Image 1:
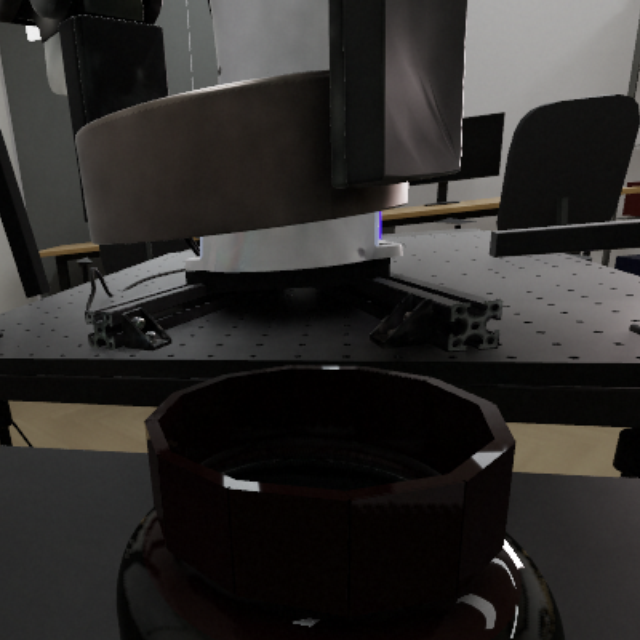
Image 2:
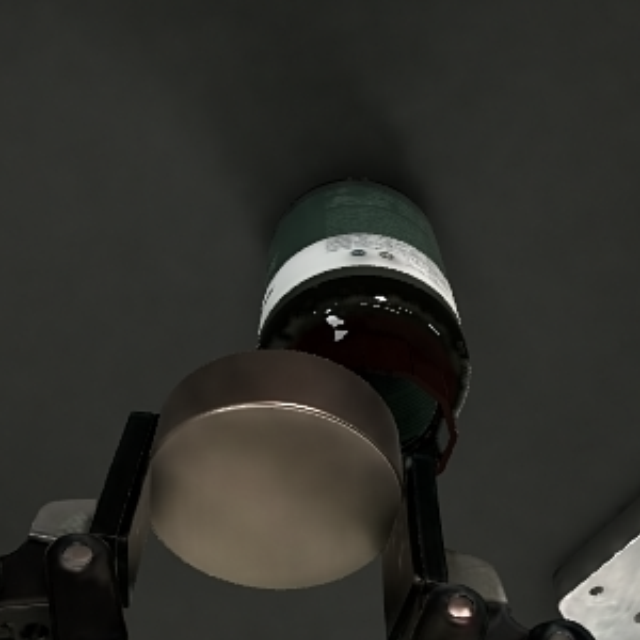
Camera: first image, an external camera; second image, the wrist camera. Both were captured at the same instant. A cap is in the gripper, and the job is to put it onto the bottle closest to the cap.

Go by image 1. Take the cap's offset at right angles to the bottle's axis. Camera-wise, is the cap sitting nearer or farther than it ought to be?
farther
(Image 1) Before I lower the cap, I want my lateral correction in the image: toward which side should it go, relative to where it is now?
The right.
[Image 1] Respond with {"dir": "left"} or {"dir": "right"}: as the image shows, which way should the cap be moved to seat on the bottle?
{"dir": "right"}
